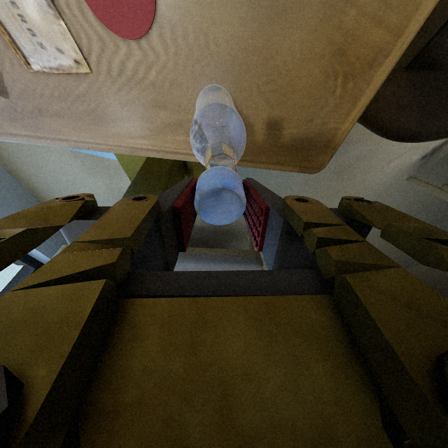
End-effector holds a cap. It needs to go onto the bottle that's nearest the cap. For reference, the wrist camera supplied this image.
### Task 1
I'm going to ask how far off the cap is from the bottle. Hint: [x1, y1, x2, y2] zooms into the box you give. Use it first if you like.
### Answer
[180, 130, 280, 230]
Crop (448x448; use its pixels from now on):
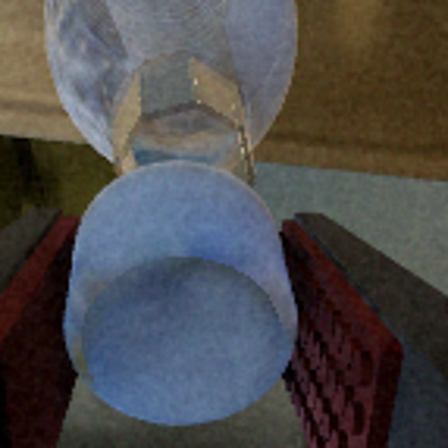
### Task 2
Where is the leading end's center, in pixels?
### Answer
(178, 260)
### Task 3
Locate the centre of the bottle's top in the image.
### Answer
(186, 173)
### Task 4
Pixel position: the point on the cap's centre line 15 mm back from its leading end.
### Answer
(180, 314)
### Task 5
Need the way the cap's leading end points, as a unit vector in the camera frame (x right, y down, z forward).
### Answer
[-0.04, -0.68, 0.73]
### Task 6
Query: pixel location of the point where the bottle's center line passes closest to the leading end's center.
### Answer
(194, 260)
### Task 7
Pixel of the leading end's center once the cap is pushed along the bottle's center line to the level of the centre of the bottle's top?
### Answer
(172, 173)
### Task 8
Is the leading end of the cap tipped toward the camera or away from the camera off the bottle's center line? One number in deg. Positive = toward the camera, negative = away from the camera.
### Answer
-6
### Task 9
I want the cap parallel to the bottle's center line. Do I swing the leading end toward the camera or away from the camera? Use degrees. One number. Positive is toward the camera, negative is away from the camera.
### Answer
6
